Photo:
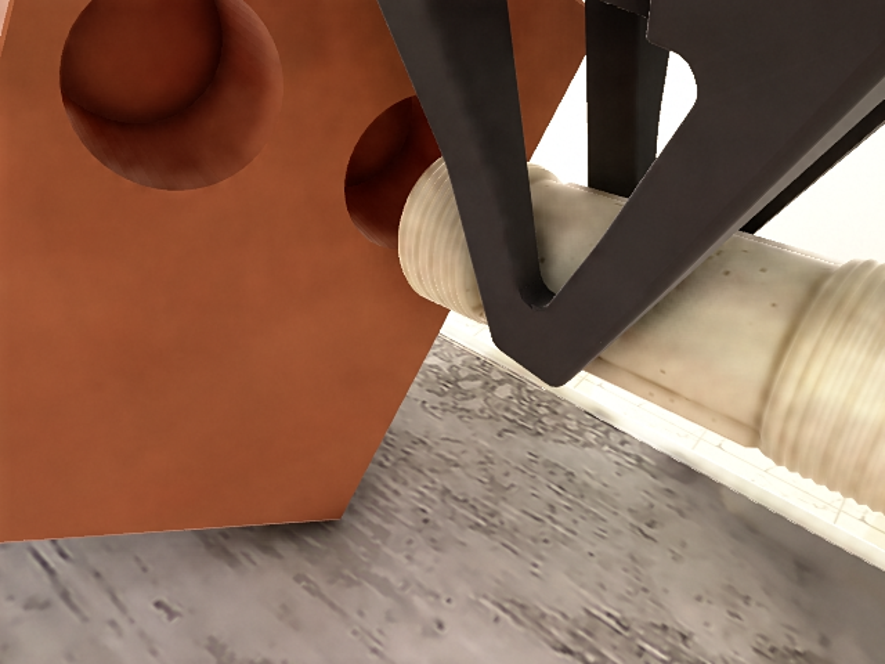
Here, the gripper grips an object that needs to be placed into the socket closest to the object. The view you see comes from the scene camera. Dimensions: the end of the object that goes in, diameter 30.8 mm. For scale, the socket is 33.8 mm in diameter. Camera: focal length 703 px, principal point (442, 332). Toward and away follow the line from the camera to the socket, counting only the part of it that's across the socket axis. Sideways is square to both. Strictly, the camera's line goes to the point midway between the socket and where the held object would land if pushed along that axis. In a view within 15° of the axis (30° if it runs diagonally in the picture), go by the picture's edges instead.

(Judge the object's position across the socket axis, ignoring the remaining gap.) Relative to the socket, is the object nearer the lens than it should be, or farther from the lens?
Farther
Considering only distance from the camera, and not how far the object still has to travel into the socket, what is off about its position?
It is too far from the camera
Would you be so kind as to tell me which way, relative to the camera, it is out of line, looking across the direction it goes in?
Away from the camera
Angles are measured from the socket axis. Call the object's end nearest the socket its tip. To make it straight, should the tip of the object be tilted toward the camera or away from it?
The tip should be tilted 6.2° away from the camera.
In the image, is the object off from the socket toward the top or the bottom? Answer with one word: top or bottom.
bottom
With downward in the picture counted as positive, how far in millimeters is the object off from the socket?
+3.4 mm
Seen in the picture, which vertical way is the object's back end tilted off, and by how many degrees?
Up, 14.4°
